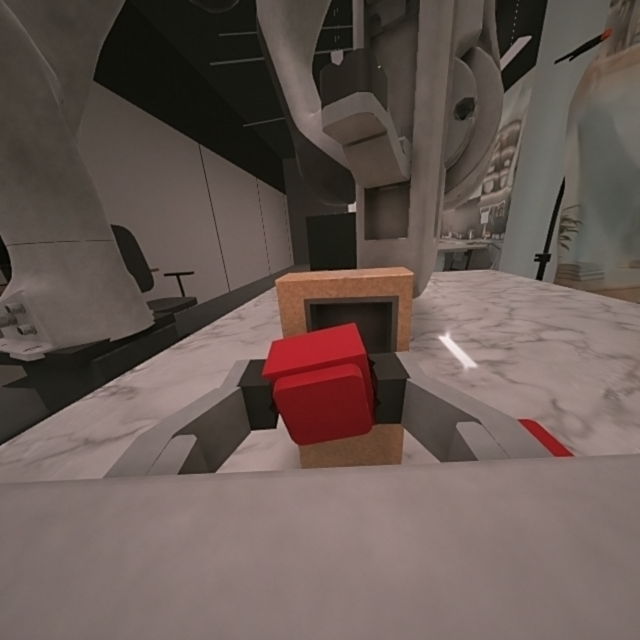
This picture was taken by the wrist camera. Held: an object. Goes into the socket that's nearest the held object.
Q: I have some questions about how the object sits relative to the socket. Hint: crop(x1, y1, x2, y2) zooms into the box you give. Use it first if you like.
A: crop(230, 240, 460, 470)
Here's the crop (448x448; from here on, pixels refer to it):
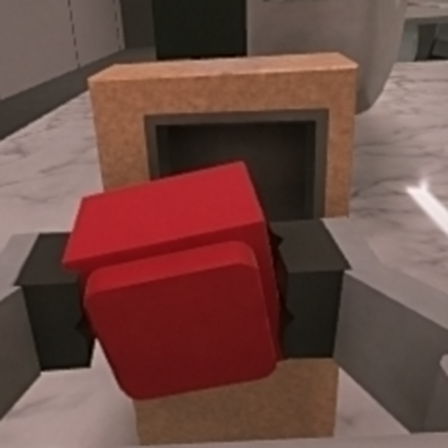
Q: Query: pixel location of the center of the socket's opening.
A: (235, 195)
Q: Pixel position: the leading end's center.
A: (180, 243)
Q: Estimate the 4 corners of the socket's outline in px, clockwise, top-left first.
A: (154, 124), (316, 119), (311, 262), (167, 259)
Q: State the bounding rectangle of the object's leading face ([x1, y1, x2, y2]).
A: [81, 160, 266, 312]
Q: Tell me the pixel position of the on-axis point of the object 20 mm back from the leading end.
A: (184, 319)
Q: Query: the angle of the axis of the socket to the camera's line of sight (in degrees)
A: 24.8°
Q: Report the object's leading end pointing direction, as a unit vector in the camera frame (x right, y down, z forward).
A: [-0.03, -0.45, 0.89]
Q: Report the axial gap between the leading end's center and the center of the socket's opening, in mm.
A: 13.1 mm
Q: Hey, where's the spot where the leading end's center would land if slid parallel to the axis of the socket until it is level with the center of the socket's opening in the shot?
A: (187, 214)
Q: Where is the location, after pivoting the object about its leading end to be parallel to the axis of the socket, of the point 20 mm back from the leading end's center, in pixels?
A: (163, 307)
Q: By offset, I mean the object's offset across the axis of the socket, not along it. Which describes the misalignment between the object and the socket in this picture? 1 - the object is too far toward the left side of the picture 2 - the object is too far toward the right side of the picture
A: 1
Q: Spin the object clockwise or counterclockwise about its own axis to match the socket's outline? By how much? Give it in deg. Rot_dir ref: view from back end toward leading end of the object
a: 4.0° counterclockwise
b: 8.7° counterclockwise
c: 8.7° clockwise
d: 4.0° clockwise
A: c
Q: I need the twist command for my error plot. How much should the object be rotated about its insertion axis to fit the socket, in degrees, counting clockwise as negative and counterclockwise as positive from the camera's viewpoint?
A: -8.7°
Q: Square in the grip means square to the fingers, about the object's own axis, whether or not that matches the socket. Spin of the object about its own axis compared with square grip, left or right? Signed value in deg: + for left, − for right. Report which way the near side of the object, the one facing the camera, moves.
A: 10.6
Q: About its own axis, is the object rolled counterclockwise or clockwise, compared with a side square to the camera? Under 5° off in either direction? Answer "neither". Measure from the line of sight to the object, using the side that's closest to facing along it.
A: counterclockwise
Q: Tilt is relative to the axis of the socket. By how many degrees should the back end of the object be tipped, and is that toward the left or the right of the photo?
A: 10.8°, toward the left.
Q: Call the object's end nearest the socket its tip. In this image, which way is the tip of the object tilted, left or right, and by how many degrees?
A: Left, 10.8 degrees
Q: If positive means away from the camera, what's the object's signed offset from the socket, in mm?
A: +6.8 mm
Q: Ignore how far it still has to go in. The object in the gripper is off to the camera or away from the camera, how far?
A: Away from the camera, 6.8 mm.
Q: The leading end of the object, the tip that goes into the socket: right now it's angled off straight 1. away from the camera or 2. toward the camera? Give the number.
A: 2
